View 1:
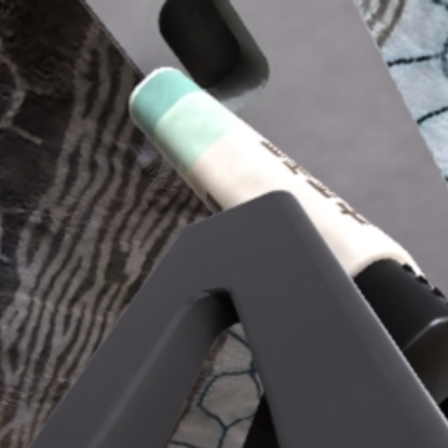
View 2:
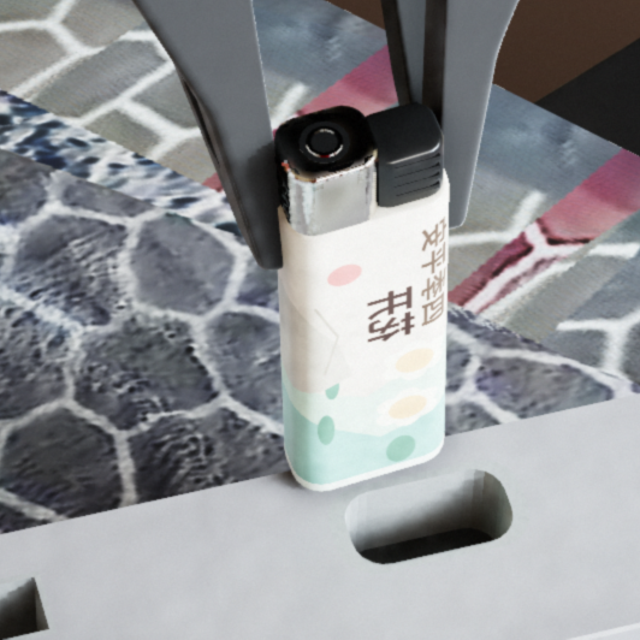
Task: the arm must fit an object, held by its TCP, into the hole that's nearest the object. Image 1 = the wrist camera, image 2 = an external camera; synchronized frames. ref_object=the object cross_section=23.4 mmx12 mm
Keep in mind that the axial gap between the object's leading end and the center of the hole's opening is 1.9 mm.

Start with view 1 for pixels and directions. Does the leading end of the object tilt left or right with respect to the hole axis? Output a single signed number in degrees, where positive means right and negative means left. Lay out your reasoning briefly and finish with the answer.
Leading end at (182, 125)
50 mm back along its center line: (314, 254)
If it were straight, that would be at (291, 253)
The difference has a component of 24.2 px right
At about 7.42 px/mm, that's 24.2 / 7.42 = 3.3 mm
Its back end leans asin(3.3 / 50) = 4° that way, so its leading end points left
=> -4

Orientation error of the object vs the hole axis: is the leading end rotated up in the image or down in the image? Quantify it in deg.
Up, 1°

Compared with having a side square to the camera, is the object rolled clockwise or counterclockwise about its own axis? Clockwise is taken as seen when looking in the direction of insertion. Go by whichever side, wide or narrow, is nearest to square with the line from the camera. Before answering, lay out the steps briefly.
Across its leading end, its midline runs from (158, 148) to (206, 102)
Square to the camera, that would run from (160, 149) to (204, 101)
So it's rolled about 4° clockwise
=> Clockwise

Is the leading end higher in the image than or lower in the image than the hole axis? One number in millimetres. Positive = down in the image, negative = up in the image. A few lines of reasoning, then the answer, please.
Leading end at (182, 125), hole at (216, 49)
Gap along the axis ≈ 1.9 mm
Pushed straight in, it lands at (179, 122)
Its miss has a component of 69.8 px down in the image
Scale that way ≈ 5.51 px/mm
Offset = 69.8 / 5.51 = 12.7 mm
=> 12.7

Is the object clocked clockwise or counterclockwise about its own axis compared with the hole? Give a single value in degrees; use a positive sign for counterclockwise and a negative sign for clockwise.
3

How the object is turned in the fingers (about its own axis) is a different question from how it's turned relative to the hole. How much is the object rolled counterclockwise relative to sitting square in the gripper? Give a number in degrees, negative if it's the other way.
3

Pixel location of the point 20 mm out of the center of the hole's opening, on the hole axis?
(256, 78)

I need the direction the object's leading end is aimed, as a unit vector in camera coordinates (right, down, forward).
[-0.37, -0.52, 0.77]

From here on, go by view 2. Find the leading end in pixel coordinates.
(364, 445)

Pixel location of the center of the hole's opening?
(429, 516)

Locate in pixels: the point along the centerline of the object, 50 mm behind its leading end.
(362, 259)

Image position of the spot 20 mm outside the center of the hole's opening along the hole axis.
(435, 439)

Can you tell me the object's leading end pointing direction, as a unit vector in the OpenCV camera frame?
[0.01, 0.55, 0.83]

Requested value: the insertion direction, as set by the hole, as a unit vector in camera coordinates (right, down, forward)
[-0.02, 0.60, 0.80]

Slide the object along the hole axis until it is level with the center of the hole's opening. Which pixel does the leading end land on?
(364, 453)

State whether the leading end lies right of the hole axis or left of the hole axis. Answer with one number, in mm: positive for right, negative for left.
-10.2

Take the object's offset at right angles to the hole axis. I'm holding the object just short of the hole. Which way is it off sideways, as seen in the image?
Left.

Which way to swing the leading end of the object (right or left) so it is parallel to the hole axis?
Left

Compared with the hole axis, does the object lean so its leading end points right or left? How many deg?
Right, 2°
